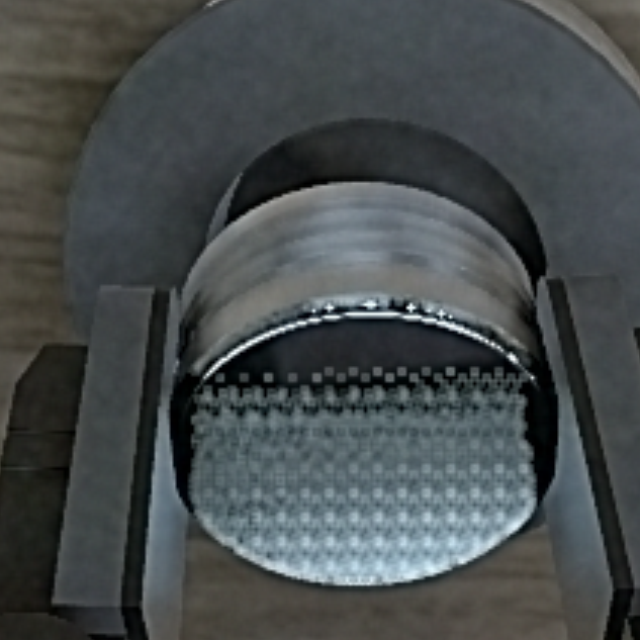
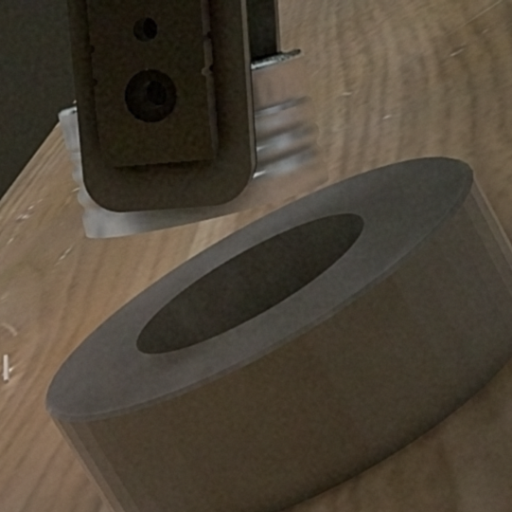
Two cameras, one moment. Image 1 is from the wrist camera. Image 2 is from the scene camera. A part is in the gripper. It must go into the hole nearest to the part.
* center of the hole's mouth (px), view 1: [373, 285]
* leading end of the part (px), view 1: [357, 332]
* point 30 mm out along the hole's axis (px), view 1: [336, 401]
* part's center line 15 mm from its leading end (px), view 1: [363, 432]
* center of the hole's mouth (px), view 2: [247, 282]
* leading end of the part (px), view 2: [205, 206]
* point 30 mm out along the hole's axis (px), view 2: [144, 103]
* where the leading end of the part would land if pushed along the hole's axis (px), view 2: [248, 282]
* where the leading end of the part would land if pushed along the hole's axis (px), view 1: [372, 288]

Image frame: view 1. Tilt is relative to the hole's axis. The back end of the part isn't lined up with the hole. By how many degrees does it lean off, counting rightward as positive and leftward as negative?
+13°

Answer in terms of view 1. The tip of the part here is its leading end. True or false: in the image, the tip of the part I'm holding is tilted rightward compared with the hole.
False

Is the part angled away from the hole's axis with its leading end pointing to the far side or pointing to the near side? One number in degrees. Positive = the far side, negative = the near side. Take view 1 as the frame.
-13

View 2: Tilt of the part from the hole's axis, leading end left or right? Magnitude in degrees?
left, 17°

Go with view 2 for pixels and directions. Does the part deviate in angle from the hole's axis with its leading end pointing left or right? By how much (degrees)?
left, 17°
